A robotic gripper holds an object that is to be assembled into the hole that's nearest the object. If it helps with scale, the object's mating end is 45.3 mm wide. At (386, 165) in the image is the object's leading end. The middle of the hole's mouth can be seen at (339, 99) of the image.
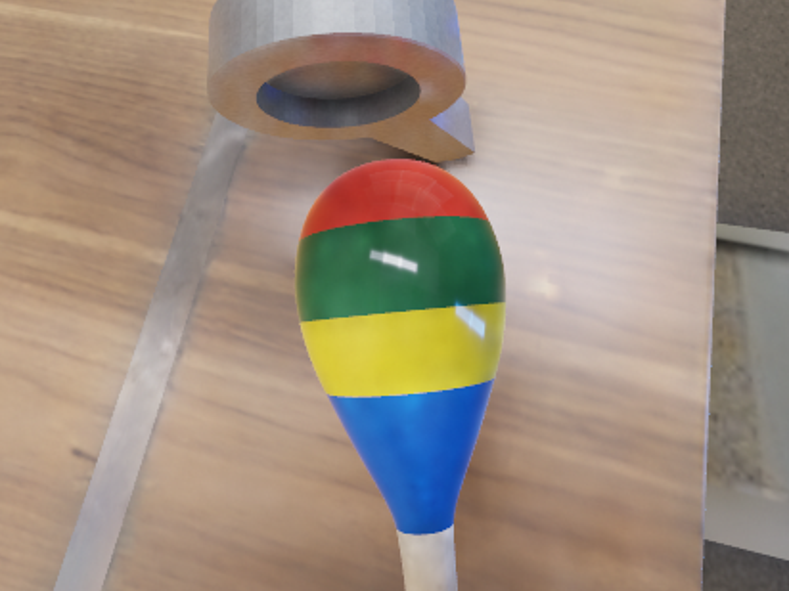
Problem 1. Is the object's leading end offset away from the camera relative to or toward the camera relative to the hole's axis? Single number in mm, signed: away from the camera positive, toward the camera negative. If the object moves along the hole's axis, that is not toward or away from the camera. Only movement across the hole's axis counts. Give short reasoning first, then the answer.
Leading end at (386, 165), hole at (339, 99)
Gap along the axis ≈ 24.3 mm
Pushed straight in, it lands at (380, 89)
Its miss has a component of 7.0 px toward the camera
Scale that way ≈ 1.3 px/mm
Offset = 7.0 / 1.3 = 5.4 mm
=> -5.4
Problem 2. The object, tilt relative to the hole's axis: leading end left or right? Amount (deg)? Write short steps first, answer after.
Leading end at (386, 165)
50 mm back along its center line: (406, 347)
If it were straight, that would be at (402, 348)
The difference has a component of 3.8 px right
At about 3.82 px/mm, that's 3.8 / 3.82 = 1.0 mm
Its rear end leans asin(1.0 / 50) = 1° that way, so its leading end points left
=> left, 1 degree
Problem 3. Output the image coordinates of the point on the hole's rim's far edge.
(343, 127)
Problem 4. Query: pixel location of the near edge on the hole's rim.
(333, 61)
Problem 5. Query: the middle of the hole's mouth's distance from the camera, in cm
17.5 cm
